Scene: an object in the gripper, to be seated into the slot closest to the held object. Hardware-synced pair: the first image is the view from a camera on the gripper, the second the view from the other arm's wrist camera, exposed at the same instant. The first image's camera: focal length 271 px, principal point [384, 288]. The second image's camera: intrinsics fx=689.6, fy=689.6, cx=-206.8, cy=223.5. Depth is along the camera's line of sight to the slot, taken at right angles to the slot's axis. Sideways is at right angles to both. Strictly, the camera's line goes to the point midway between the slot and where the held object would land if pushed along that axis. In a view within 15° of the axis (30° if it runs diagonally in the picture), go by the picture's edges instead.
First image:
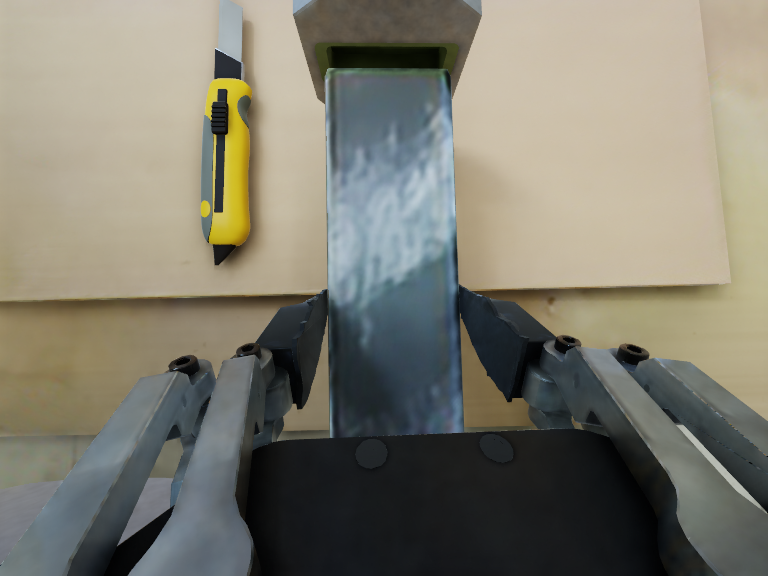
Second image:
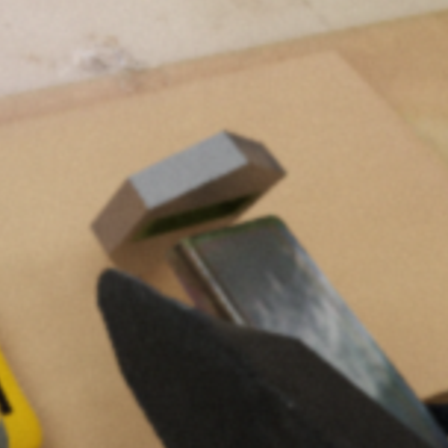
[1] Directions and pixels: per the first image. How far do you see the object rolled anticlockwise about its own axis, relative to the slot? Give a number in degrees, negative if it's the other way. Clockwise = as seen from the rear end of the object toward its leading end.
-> -1
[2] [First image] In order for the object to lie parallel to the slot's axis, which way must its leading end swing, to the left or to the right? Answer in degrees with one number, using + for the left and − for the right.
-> 0
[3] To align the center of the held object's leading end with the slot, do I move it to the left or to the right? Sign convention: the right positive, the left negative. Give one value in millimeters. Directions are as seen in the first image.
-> 0
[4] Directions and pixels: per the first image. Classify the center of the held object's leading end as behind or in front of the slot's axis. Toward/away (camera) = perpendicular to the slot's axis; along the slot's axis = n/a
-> In front
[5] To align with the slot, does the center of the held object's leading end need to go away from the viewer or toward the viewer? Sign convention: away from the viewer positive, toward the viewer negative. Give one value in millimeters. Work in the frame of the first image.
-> 7
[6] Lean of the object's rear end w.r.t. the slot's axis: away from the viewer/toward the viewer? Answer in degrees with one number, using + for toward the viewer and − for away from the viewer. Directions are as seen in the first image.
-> -1
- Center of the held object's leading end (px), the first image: [387, 80]
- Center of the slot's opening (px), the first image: [386, 65]
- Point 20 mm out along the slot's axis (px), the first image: [387, 101]
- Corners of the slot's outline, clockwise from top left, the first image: [325, 46], [448, 46], [439, 81], [332, 81]
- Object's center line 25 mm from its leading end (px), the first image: [388, 130]
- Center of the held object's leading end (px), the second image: [218, 233]
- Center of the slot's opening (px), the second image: [195, 217]
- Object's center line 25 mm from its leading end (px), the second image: [248, 276]
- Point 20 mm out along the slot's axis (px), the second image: [217, 249]
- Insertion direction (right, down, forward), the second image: [-0.29, -0.82, 0.49]
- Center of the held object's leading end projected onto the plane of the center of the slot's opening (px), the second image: [202, 210]
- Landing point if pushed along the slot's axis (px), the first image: [386, 53]
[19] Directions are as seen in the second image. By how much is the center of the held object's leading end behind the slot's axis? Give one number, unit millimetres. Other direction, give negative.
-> -5
